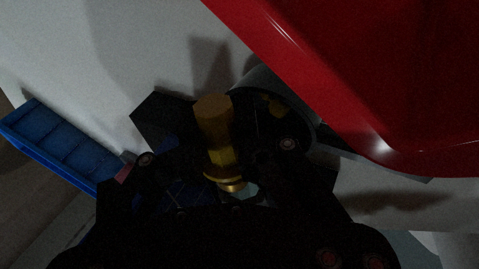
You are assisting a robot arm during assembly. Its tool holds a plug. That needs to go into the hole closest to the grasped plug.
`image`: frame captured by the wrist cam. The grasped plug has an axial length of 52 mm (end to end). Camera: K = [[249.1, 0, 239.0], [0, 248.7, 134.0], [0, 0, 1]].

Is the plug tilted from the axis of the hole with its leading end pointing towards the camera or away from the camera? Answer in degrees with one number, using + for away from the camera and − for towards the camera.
-6.4
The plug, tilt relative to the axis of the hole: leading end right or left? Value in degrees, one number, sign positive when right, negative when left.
0.6
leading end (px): (234, 180)
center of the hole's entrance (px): (242, 181)
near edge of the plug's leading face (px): (237, 193)
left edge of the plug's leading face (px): (219, 184)
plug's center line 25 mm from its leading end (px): (225, 150)
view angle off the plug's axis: 35.8°
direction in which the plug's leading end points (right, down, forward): [0.15, 0.70, 0.70]
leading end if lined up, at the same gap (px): (242, 178)
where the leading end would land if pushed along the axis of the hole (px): (235, 184)
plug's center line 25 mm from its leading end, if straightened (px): (227, 154)
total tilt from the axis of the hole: 6.4°
